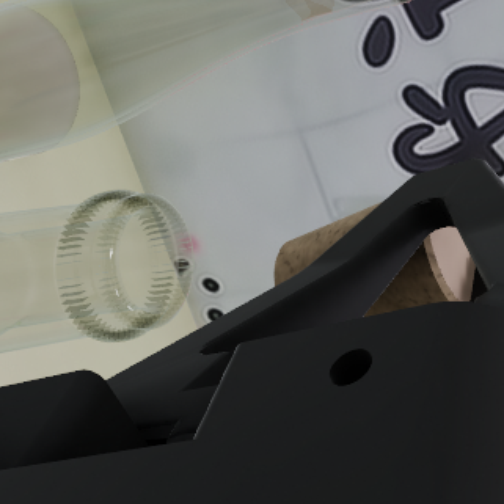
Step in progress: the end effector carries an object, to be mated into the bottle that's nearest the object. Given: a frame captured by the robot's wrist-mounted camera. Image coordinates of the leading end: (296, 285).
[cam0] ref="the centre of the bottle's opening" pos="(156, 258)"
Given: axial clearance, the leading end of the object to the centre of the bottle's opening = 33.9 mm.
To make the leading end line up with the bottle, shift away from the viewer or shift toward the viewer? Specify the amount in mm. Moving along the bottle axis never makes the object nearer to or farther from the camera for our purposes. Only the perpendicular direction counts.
0 mm
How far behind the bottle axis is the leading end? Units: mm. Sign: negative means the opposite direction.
0
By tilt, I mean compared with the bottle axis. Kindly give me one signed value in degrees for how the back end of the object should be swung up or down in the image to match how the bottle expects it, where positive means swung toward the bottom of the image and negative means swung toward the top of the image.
+6.5°
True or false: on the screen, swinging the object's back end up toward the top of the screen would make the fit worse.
True
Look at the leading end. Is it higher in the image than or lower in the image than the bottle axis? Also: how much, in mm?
lower, 9 mm
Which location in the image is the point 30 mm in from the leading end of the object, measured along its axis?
(436, 248)
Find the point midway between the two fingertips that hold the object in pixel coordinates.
(469, 214)
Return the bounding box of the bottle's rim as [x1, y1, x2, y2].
[120, 205, 188, 312]
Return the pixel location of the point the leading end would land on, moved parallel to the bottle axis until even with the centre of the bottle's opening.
(159, 301)
